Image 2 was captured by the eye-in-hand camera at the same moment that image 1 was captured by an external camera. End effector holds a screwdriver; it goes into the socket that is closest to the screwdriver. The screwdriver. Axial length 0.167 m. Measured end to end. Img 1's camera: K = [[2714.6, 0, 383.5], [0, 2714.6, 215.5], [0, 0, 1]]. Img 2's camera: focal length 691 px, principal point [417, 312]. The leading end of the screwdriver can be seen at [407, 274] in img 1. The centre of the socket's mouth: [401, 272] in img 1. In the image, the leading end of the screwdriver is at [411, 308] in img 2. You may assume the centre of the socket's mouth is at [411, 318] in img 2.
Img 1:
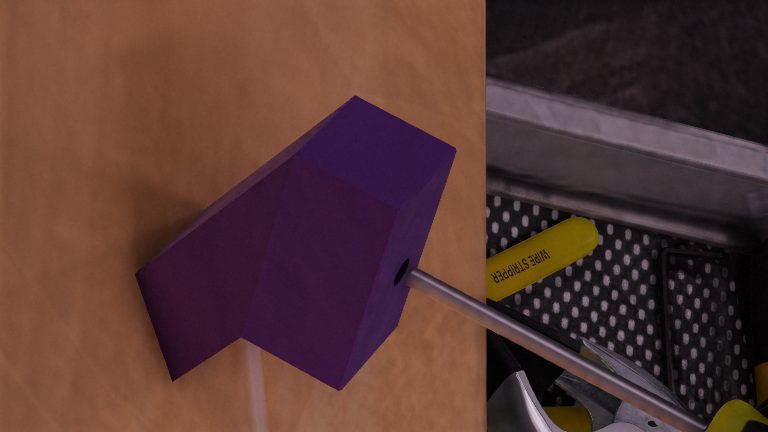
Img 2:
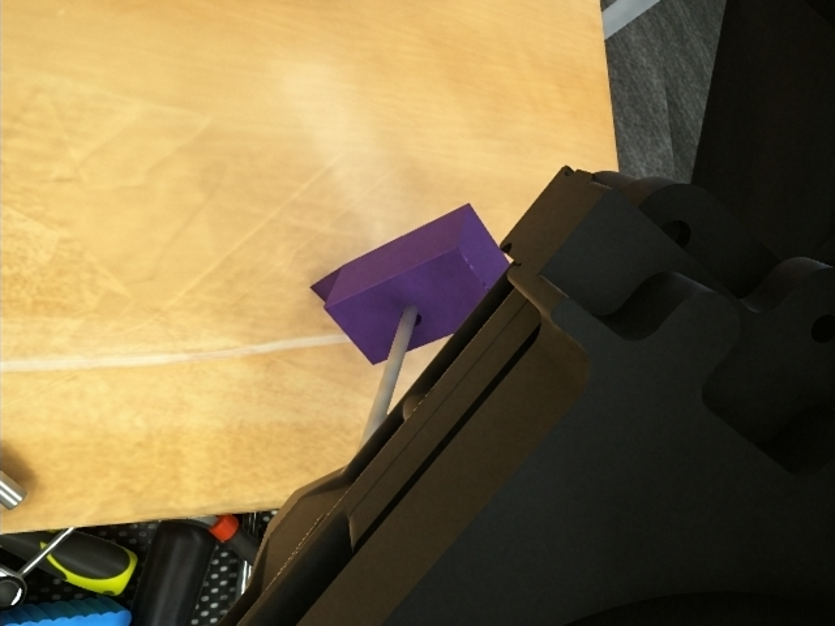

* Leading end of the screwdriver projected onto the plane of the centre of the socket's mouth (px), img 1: [396, 268]

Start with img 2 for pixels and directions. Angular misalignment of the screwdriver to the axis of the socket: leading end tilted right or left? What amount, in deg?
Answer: 0 deg
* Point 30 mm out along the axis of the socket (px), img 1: [512, 332]
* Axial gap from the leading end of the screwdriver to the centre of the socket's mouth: 3.0 mm

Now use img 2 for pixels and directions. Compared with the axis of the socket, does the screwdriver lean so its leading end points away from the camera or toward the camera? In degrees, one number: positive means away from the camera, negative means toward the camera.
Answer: 1
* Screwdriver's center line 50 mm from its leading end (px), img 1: [597, 374]
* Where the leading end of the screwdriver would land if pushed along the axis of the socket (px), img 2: [413, 303]
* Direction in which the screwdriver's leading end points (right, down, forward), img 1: [-0.86, -0.45, 0.24]

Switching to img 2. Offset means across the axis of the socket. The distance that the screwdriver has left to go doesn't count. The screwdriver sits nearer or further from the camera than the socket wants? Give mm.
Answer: Nearer, 6.8 mm.
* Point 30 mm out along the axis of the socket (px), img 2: [392, 378]
